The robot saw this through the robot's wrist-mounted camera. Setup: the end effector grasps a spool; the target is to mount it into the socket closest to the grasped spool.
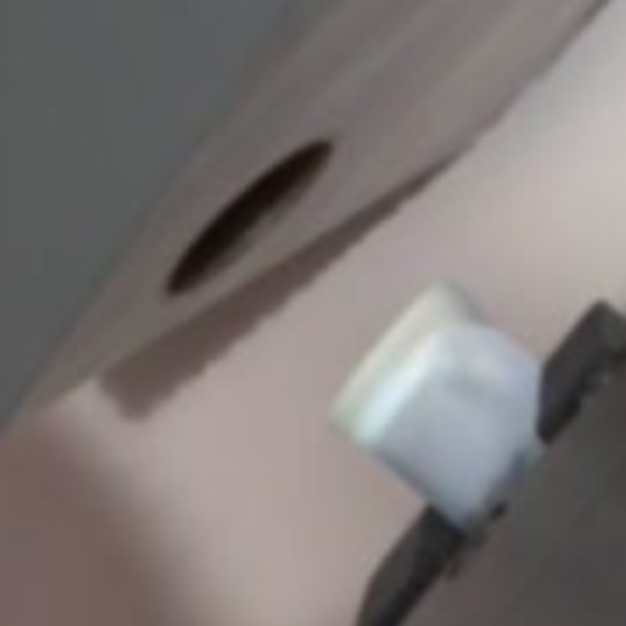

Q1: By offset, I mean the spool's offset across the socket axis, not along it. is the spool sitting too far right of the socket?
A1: yes
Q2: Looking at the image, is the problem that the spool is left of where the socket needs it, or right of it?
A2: It's right of it.
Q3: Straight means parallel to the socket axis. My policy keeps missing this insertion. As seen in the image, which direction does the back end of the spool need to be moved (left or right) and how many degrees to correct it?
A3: Left, 6 degrees
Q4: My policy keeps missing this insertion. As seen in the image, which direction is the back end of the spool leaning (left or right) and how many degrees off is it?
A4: Right, 6 degrees
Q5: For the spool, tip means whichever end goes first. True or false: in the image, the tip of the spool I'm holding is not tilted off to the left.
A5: False
